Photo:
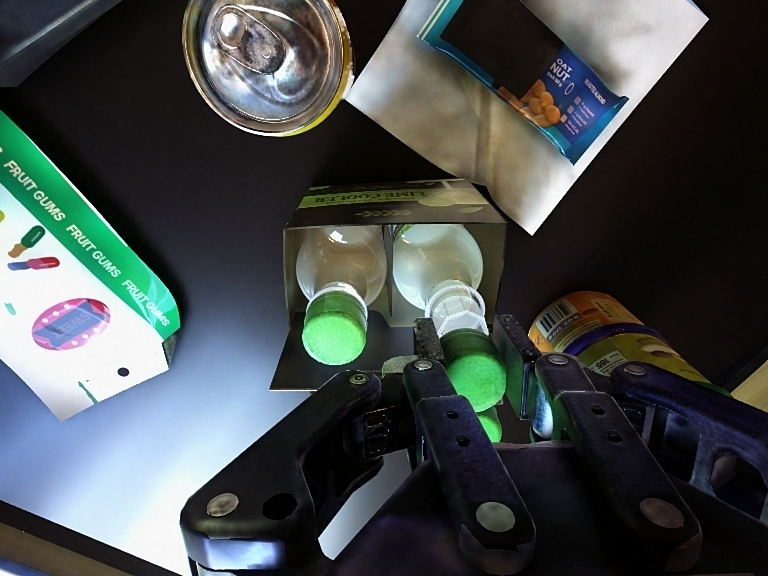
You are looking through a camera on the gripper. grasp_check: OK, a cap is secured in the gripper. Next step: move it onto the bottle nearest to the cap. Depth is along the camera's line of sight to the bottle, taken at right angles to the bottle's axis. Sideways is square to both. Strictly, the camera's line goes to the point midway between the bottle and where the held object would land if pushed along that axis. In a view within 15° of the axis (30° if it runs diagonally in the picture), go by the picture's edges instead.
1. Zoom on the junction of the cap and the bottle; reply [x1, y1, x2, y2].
[410, 280, 530, 400]
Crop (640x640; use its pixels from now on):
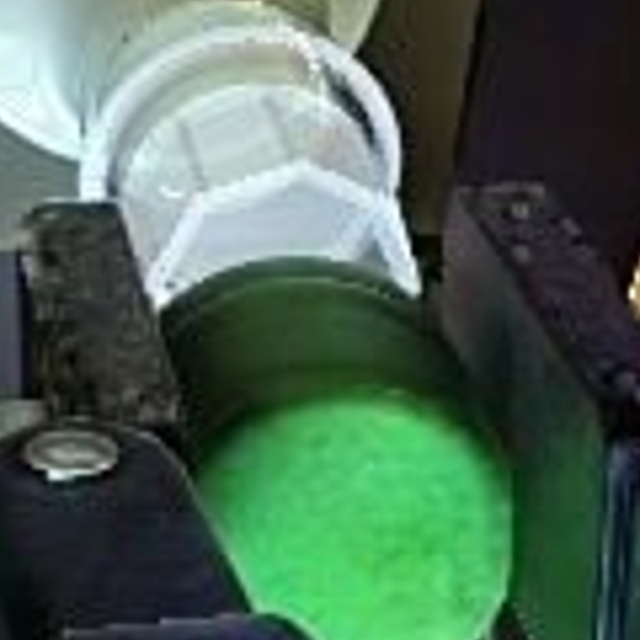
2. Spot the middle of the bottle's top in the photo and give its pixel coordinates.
(283, 283)
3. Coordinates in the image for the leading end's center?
(285, 422)
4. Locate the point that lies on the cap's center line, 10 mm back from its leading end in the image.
(311, 490)
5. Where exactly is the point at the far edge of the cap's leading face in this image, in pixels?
(342, 571)
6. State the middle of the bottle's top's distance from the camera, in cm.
18.6 cm
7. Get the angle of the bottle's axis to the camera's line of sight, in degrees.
32.8
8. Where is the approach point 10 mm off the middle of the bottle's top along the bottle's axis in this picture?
(311, 354)
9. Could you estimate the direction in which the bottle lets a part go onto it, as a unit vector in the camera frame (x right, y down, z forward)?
[-0.04, -0.42, 0.91]
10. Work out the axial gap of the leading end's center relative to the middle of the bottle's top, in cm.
1.3
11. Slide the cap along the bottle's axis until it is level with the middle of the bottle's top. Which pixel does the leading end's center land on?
(251, 325)
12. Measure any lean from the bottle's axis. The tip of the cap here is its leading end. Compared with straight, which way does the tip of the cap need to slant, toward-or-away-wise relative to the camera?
Toward the camera
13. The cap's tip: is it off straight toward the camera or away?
Away, by 7.0°.
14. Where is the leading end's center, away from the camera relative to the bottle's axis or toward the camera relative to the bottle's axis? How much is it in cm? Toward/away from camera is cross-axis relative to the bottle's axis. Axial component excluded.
0.3 cm away
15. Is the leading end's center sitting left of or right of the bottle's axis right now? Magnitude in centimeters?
0.3 cm left
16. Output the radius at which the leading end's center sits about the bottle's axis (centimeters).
0.4
